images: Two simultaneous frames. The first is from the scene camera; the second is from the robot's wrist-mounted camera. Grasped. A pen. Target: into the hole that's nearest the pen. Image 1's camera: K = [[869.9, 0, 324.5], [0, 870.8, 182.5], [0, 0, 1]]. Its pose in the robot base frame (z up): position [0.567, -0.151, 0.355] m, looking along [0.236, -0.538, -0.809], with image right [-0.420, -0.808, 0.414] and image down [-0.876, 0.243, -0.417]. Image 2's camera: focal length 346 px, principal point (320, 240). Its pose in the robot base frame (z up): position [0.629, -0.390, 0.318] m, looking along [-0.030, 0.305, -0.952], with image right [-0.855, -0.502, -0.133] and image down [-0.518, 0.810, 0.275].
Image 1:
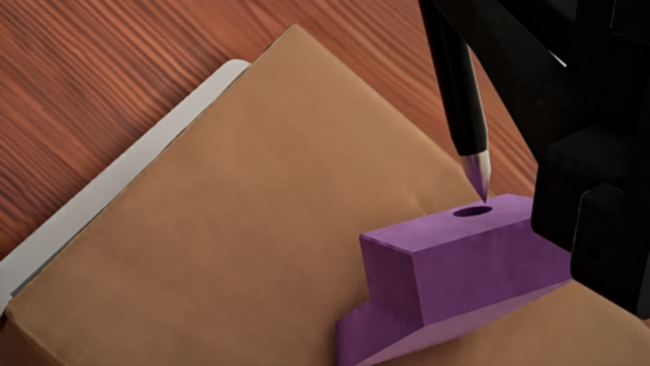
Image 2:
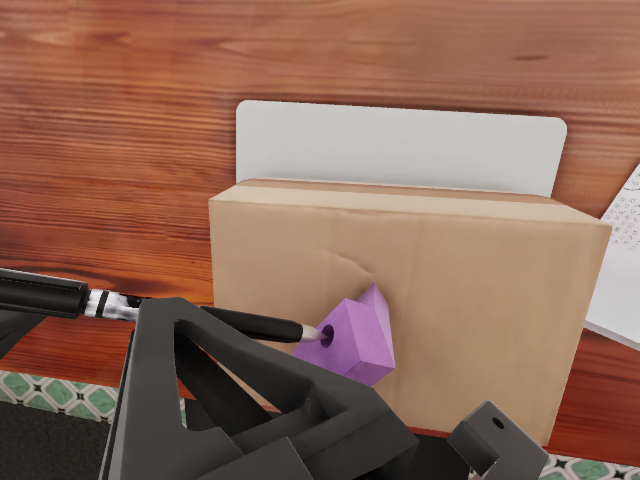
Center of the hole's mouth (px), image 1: (472, 211)
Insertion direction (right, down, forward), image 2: [0.82, 0.33, 0.46]

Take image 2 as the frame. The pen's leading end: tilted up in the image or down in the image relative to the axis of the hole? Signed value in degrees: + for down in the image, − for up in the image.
-5

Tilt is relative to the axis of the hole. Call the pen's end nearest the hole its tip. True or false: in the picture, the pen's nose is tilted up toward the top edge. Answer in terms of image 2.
True

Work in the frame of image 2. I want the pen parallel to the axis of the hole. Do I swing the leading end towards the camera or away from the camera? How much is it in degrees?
Away, 3°

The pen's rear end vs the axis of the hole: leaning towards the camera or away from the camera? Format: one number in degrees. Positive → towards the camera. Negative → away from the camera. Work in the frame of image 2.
-3
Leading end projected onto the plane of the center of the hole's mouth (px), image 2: (331, 337)
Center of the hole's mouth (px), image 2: (327, 336)
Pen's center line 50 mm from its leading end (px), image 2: (217, 321)
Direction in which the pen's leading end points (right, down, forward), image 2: [0.87, 0.25, 0.44]
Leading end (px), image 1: (485, 204)
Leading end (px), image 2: (328, 337)
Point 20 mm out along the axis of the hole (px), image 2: (289, 326)
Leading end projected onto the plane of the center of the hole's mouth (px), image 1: (486, 210)
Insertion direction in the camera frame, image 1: [0.18, 0.97, 0.16]
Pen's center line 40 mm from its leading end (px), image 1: (451, 59)
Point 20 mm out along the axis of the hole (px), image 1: (460, 138)

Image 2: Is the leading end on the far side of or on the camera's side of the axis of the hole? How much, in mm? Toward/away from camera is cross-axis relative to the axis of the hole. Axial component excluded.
Camera's side, 3.8 mm

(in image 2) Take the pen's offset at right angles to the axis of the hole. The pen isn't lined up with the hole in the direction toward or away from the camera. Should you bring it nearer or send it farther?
Farther

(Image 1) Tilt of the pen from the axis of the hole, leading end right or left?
Right

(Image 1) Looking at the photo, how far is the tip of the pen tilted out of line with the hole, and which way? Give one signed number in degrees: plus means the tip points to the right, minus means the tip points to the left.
4°
